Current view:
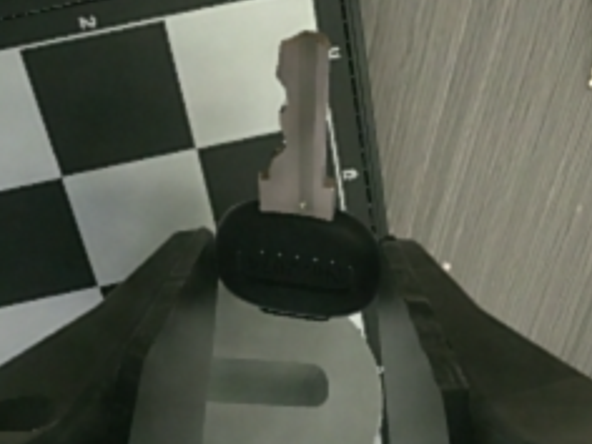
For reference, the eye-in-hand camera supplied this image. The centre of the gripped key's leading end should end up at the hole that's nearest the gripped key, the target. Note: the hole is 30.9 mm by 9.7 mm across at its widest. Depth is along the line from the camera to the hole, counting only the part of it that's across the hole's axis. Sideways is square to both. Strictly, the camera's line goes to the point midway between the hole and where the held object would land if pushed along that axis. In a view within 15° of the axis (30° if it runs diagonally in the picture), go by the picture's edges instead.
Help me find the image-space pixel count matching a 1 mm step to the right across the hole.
5.0
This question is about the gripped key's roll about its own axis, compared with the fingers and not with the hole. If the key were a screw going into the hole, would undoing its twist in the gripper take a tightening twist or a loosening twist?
It would take a loosening twist of 9 degrees.
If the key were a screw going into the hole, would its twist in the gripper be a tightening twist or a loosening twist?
It would be a tightening twist of 9 degrees.
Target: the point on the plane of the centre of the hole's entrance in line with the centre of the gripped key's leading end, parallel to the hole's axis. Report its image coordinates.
(262, 381)
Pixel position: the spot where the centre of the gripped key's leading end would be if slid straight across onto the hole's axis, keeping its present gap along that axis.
(287, 306)
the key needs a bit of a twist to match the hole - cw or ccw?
ccw
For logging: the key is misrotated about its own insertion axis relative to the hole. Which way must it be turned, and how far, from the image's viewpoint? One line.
counterclockwise 12 degrees
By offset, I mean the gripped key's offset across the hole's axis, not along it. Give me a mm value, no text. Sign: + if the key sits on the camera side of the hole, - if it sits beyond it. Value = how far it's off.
-0.9
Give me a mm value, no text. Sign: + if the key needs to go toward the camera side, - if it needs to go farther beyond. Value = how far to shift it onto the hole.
0.9
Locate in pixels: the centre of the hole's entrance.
(253, 381)
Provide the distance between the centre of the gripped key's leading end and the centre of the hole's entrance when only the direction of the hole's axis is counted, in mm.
30.4 mm
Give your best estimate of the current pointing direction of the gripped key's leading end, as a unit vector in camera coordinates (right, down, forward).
[0.00, 0.59, 0.81]
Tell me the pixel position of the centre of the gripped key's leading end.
(297, 305)
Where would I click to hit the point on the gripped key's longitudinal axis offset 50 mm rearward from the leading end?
(297, 113)
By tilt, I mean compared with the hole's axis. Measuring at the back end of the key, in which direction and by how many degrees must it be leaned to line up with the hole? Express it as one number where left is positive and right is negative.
-12°
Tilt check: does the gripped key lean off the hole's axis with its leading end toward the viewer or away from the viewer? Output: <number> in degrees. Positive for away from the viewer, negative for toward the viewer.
5
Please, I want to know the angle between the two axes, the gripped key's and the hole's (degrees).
13°
